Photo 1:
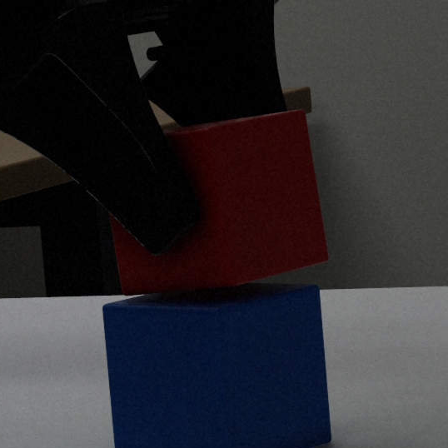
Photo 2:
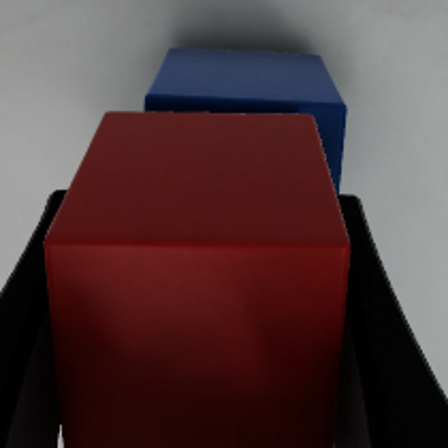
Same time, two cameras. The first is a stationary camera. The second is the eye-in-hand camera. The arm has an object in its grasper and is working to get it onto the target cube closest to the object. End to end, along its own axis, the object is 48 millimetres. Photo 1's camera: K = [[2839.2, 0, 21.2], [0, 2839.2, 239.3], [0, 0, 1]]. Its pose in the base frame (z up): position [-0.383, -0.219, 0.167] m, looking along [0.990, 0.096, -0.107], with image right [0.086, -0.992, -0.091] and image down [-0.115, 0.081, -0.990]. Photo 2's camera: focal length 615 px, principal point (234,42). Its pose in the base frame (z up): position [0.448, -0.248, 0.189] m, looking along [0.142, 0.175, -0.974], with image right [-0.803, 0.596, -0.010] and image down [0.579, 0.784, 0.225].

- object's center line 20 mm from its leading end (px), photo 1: (216,215)
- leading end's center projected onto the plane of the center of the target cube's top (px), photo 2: (209,191)
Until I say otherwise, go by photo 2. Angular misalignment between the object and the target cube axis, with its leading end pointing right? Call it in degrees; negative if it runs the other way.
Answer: -1
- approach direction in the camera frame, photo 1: [0.09, 0.99, 0.11]
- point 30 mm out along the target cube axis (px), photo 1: (202,197)
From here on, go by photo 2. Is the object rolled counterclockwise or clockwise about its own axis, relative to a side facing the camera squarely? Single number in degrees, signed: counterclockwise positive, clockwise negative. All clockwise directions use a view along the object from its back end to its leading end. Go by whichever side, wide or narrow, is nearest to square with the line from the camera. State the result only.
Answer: 3
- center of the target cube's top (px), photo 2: (241,194)
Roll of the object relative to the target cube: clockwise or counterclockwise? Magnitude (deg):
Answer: 2° counterclockwise
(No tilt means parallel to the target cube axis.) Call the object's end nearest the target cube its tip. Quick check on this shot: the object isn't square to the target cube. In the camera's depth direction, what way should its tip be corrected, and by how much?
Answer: Away from the camera, 5°
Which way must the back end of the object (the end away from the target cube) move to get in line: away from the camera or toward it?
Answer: Toward it
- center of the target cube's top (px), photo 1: (210,294)
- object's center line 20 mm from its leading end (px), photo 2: (205,251)
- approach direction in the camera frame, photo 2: [0.01, -0.23, 0.97]
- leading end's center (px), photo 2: (208,198)
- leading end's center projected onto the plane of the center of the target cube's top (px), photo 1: (227,290)
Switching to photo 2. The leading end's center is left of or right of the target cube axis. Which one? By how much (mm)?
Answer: 8 mm left
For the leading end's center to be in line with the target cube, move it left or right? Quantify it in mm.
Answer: 8 mm right
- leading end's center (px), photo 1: (226,279)
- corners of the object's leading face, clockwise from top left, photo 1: (121,297), (217,272), (331,261), (235,286)
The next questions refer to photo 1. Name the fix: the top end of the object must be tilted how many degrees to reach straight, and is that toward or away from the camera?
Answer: 3 degrees toward the camera
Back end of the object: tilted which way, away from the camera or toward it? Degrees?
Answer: Away from the camera, 3°
